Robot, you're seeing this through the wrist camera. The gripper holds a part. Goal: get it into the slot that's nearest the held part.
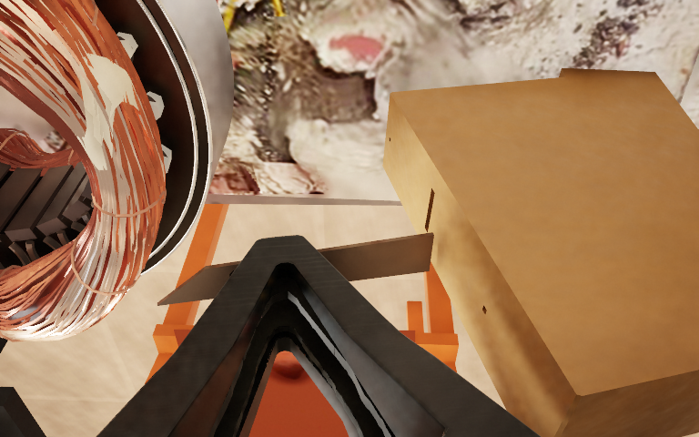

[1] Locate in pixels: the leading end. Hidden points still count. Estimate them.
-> (431, 252)
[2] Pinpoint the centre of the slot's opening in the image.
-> (429, 210)
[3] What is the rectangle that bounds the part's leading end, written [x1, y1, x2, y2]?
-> [427, 232, 434, 271]
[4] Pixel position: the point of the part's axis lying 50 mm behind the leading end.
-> (222, 283)
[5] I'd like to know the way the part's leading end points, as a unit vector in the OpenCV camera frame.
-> [0.97, -0.13, 0.19]
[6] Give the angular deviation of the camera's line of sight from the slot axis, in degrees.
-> 69°
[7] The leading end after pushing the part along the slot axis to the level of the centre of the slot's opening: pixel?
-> (440, 250)
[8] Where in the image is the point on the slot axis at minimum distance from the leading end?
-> (420, 212)
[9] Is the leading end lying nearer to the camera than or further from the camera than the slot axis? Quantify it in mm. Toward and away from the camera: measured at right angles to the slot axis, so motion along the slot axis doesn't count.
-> Nearer, 3 mm
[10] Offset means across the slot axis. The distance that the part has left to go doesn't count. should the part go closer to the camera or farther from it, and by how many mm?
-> farther from the camera, 3 mm
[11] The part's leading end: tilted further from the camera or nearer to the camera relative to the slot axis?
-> Nearer
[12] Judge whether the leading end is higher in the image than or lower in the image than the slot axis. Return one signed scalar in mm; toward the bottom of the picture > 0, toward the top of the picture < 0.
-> +10
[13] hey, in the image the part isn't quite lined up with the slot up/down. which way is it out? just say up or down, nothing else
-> down
